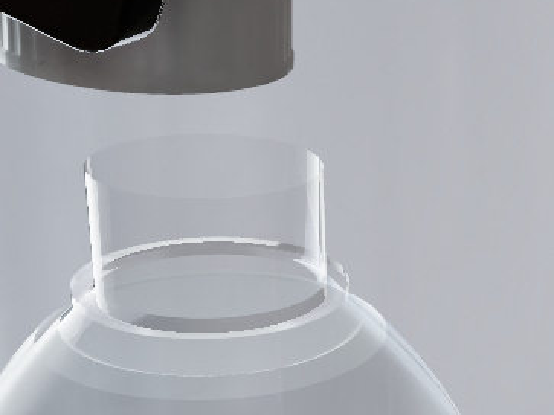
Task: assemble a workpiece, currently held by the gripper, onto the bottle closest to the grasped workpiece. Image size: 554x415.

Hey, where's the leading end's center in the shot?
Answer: (147, 54)

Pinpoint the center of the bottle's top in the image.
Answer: (212, 276)

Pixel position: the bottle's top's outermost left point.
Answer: (68, 280)

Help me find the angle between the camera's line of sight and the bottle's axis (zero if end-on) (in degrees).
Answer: 69

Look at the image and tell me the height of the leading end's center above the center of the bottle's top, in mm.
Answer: 25.8

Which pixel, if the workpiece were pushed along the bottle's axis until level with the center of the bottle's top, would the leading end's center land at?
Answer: (162, 299)

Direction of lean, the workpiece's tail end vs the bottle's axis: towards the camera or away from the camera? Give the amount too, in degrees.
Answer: 1° towards

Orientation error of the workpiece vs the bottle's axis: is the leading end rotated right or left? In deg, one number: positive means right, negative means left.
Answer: -2

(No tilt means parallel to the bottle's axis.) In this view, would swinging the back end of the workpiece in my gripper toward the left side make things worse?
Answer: No

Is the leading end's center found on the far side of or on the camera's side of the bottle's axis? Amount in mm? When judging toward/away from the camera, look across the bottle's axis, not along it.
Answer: 6.3 mm to the camera's side

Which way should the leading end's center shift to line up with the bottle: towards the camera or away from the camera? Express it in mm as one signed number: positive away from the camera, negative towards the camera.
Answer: 6.3
